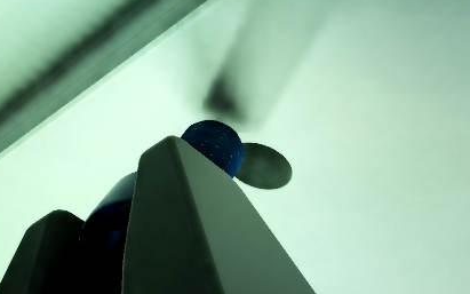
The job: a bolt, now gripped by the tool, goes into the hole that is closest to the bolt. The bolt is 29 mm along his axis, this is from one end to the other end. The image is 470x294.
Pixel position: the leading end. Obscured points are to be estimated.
[212, 148]
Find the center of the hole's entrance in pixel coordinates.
[258, 167]
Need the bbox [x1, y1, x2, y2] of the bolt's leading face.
[181, 118, 244, 178]
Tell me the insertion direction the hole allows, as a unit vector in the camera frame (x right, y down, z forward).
[0.33, -0.71, 0.62]
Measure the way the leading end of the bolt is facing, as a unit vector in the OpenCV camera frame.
[0.30, -0.36, 0.88]
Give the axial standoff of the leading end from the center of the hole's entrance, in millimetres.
3.7
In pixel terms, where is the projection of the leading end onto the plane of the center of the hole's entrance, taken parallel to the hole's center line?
[220, 128]
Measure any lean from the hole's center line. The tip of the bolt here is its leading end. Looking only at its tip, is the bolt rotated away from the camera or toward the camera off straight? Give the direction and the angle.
Away from the camera, 25°
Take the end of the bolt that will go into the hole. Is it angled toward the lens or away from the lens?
Away from the lens
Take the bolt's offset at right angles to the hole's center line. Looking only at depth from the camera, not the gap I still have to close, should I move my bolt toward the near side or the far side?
Toward the far side.
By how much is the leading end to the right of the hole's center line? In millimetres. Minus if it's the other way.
-6.3
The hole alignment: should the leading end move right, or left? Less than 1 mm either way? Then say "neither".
right
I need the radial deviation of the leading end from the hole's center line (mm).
7.9
